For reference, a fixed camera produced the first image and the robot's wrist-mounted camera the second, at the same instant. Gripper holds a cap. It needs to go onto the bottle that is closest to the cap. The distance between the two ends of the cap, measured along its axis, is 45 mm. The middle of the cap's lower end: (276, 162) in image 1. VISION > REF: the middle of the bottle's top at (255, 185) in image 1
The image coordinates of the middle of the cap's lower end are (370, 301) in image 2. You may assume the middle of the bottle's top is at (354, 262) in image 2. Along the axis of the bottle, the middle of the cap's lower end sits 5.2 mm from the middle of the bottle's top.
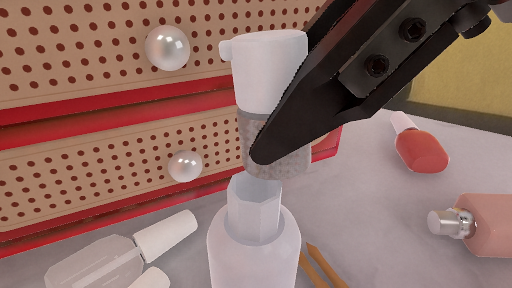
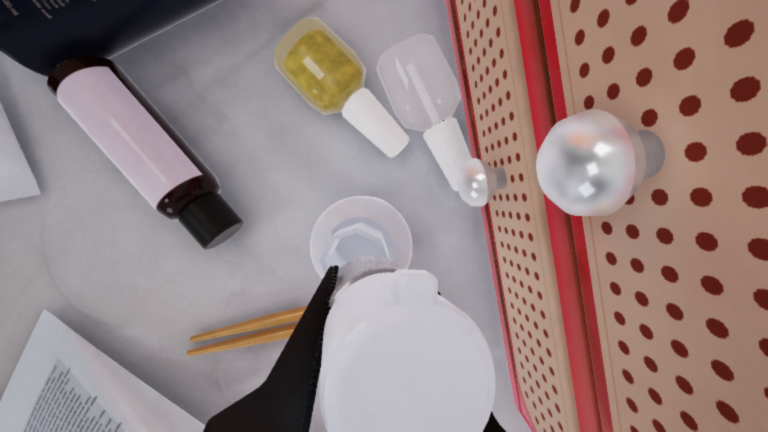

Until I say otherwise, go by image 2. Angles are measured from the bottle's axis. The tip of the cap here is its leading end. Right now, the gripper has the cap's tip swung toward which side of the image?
Left
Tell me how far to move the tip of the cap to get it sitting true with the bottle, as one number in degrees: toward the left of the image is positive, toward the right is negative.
-8.3°
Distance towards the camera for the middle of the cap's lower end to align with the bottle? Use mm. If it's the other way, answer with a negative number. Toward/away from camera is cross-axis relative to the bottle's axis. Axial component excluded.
8.1
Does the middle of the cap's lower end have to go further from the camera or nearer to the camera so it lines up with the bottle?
Nearer
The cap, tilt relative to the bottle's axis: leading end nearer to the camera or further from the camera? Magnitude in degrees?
6.3° further
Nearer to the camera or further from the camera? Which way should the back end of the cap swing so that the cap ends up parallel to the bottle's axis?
Further
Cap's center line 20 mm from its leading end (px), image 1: (273, 111)
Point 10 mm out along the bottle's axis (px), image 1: (255, 163)
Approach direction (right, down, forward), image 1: [-0.02, 0.83, 0.56]
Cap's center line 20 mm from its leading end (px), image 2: (382, 326)
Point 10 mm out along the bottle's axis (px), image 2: (351, 271)
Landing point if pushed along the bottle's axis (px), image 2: (371, 295)
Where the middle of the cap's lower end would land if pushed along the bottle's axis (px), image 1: (276, 173)
